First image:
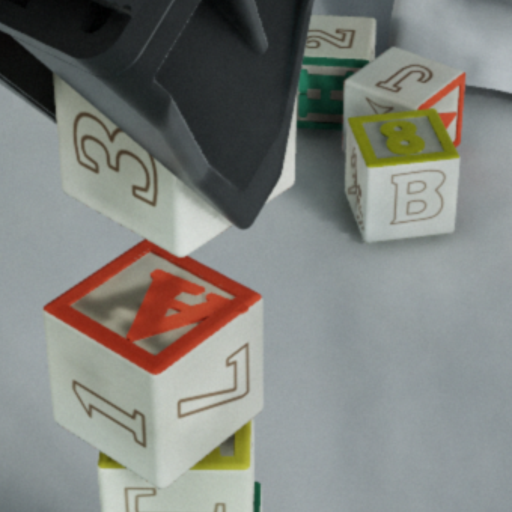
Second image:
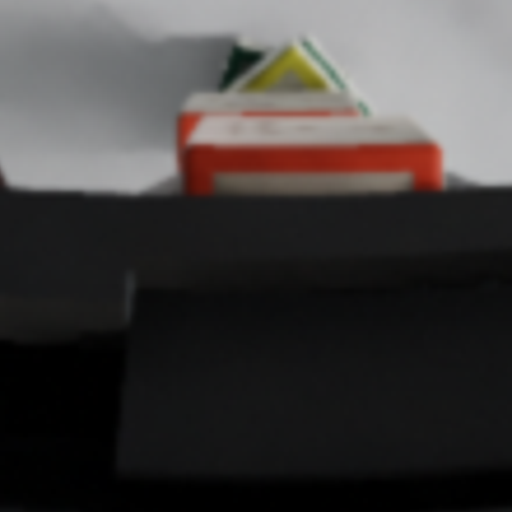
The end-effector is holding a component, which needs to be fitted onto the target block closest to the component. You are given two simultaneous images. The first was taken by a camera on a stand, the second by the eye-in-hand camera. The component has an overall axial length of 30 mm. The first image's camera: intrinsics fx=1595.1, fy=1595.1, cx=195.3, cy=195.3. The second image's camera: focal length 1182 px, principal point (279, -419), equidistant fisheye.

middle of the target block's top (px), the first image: (152, 300)
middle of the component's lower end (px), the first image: (178, 189)
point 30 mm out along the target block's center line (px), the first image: (145, 168)
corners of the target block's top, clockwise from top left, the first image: (38, 305), (150, 231), (267, 294), (155, 376)
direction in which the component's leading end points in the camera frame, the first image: [0.02, 0.81, 0.58]
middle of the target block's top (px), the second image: (272, 200)
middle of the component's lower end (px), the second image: (307, 217)
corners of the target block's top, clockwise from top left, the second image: (176, 110), (366, 108), (367, 285), (178, 286)
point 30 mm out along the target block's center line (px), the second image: (268, 242)
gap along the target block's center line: 26.3 mm
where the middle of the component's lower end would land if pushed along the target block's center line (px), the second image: (304, 183)
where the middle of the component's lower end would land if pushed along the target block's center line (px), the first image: (183, 304)
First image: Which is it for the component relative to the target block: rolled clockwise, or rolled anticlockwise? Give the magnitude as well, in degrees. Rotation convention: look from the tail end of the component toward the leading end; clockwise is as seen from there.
1° clockwise
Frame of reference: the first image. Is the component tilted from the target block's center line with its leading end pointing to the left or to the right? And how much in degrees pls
1° left
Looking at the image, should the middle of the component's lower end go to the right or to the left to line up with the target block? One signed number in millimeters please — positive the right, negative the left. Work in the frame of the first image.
-5.7
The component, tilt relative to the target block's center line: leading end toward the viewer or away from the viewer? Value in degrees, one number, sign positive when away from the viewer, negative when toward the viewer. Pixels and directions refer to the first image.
0
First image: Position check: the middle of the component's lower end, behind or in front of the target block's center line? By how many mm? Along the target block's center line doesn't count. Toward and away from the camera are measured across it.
1.8 mm in front
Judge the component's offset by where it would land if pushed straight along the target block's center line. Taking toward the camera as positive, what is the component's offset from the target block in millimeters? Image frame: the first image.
1.8 mm
